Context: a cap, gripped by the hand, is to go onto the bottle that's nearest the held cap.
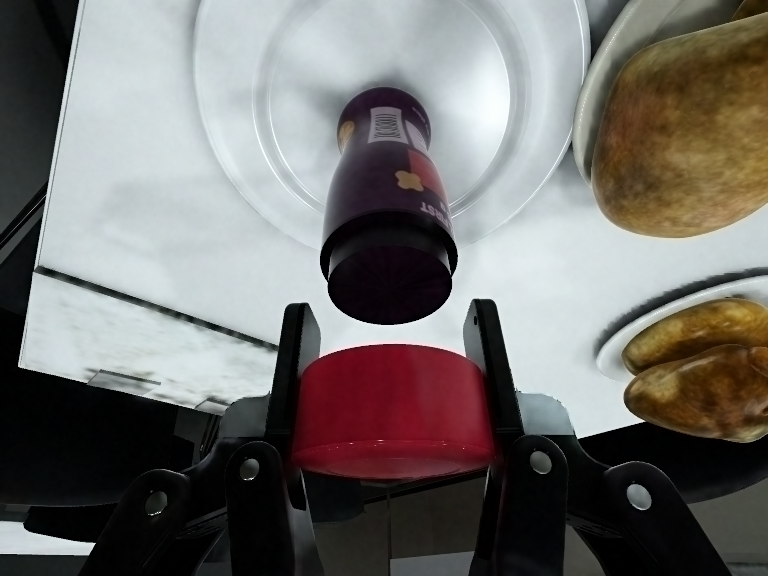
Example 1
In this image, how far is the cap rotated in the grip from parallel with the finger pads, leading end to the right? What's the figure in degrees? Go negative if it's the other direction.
0.2
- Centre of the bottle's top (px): x=389, y=290
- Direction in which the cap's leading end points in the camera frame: [0.00, -0.83, 0.56]
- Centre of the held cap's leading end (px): x=391, y=381
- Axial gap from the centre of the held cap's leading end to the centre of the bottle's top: 33.0 mm
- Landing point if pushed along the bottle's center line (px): x=388, y=291
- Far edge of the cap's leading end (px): x=392, y=407

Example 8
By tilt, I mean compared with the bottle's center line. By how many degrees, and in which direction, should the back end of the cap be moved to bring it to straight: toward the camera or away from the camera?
5.2°, toward the camera

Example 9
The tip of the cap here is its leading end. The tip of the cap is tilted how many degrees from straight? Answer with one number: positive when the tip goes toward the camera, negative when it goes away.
+5.2°

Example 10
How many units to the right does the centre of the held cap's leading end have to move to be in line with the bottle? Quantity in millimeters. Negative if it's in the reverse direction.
0.6
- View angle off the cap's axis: 70.2 degrees
